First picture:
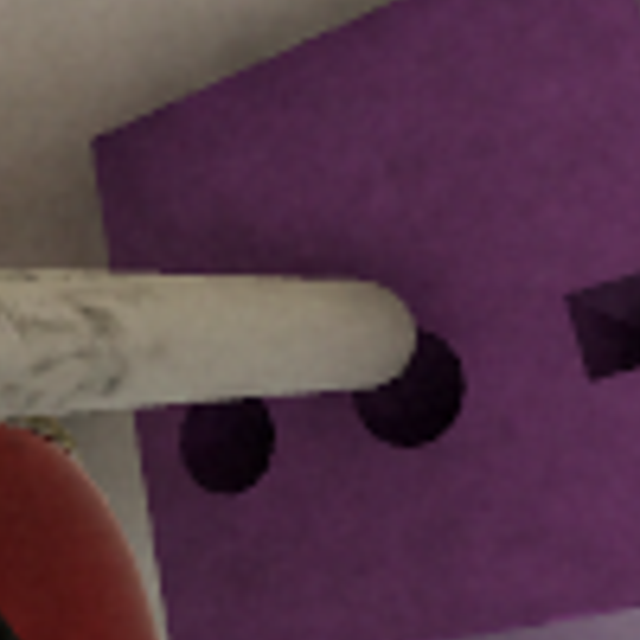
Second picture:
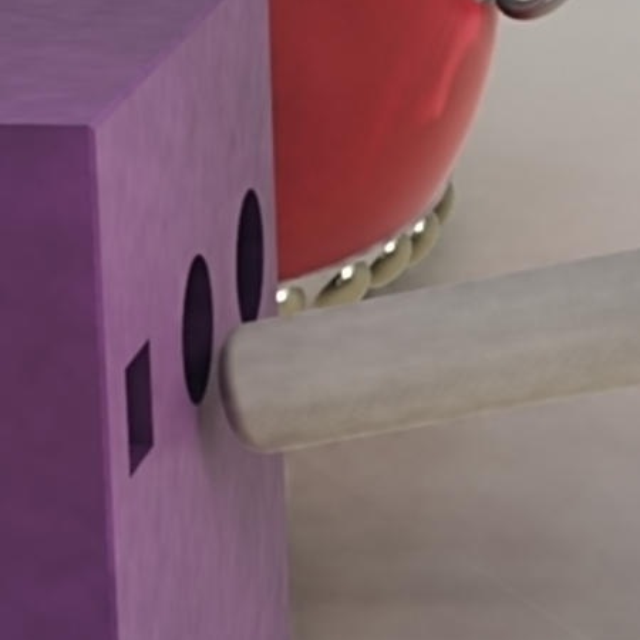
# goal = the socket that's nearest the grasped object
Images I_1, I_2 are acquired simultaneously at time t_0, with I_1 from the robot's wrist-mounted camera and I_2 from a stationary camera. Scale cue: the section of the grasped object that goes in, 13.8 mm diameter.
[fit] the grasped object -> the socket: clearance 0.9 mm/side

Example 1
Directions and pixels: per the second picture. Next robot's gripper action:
Tilt the grasped object's rear end 11 degrees down in the image and 6 degrees farther from the camera, pivoting on its leading end. Shift the grasped object 6.4 mm up in the image and 3.7 mm closer to the camera. Then slide it straight in.
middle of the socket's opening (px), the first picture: (407, 386)
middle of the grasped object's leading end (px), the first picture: (370, 333)
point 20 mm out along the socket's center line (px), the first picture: (324, 359)
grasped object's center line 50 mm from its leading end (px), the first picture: (179, 338)
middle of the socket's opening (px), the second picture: (197, 329)
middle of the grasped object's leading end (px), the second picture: (232, 392)
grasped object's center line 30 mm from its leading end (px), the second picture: (509, 341)
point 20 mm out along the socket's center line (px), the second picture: (389, 333)
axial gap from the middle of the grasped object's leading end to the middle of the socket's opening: 3.1 mm
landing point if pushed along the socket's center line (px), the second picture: (204, 391)
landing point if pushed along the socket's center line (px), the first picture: (382, 337)
